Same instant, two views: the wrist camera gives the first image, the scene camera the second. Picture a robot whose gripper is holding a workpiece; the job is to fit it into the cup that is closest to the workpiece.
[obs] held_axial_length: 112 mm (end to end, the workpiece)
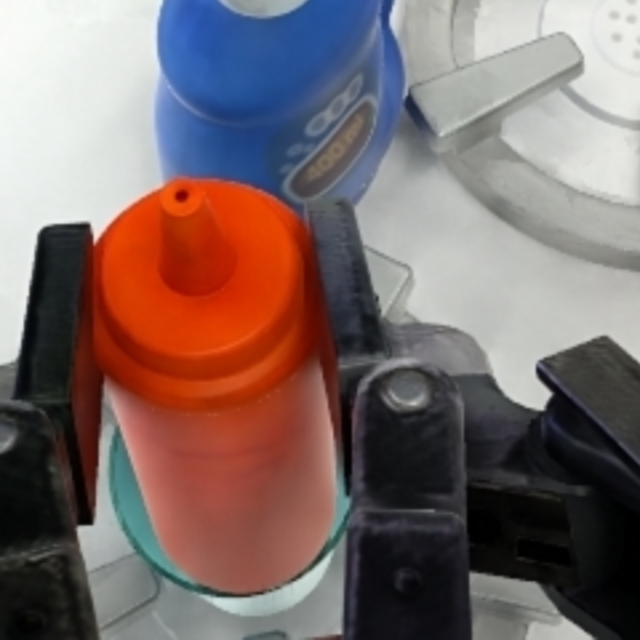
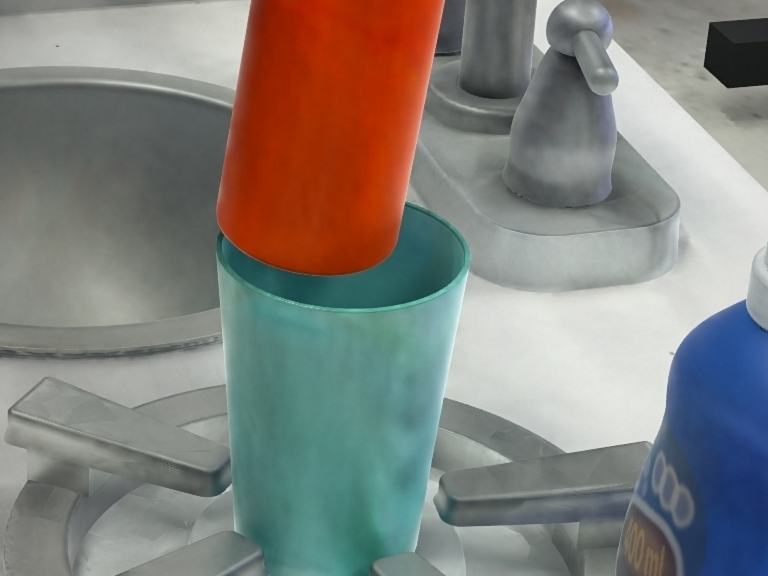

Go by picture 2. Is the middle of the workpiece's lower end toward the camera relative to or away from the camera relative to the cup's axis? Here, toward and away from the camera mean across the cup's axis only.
Away

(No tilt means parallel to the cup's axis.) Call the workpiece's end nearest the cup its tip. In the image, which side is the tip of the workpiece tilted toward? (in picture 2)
Left

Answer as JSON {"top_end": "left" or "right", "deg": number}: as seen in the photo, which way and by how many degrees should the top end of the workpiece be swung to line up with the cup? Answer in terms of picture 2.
{"top_end": "left", "deg": 6.2}

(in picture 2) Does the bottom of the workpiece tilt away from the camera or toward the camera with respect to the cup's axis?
Away
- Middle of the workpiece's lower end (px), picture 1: (243, 498)
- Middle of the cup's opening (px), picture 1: (234, 461)
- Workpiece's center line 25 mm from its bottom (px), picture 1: (234, 448)
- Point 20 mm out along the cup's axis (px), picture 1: (226, 435)
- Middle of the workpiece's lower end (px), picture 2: (306, 228)
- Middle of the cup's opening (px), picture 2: (343, 248)
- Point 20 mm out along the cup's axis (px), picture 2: (349, 153)
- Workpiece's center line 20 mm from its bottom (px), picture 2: (322, 137)
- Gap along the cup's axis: 3 mm
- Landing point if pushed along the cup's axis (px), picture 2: (305, 241)
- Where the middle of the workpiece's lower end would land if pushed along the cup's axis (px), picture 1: (244, 501)

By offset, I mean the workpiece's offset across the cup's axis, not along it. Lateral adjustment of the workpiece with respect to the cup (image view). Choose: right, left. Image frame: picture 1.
Left

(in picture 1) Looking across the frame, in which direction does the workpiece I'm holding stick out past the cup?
To the right.
